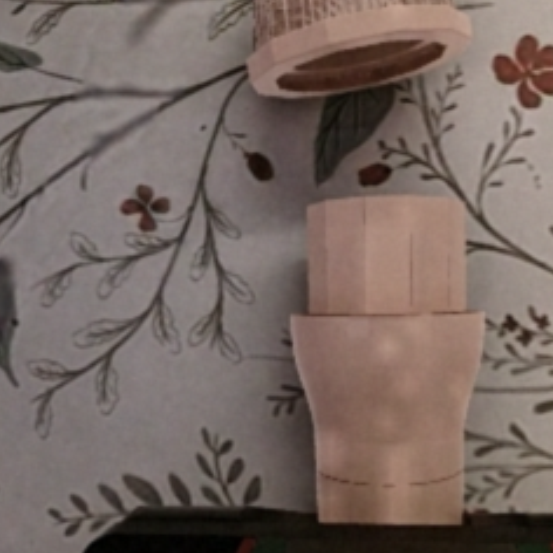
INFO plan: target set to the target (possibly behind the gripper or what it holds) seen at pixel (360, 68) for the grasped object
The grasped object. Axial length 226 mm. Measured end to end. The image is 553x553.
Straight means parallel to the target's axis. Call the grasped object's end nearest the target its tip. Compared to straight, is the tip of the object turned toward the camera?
No

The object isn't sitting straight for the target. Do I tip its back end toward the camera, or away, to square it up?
Away

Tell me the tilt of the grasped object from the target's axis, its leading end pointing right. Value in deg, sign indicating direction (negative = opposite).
9

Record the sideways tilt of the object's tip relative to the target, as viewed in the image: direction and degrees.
Right, 9°

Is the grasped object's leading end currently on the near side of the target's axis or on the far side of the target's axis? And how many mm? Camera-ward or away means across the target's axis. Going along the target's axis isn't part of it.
Hard to tell from this view: probably between 5.0 mm to the near side and 6.0 mm to the far side. I'd look again from closer, or from another side.
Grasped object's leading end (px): (385, 206)
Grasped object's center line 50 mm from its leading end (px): (388, 418)
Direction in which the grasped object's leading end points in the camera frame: [-0.02, -1.00, -0.04]
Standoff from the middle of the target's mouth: 31.9 mm
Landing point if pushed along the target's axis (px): (360, 67)
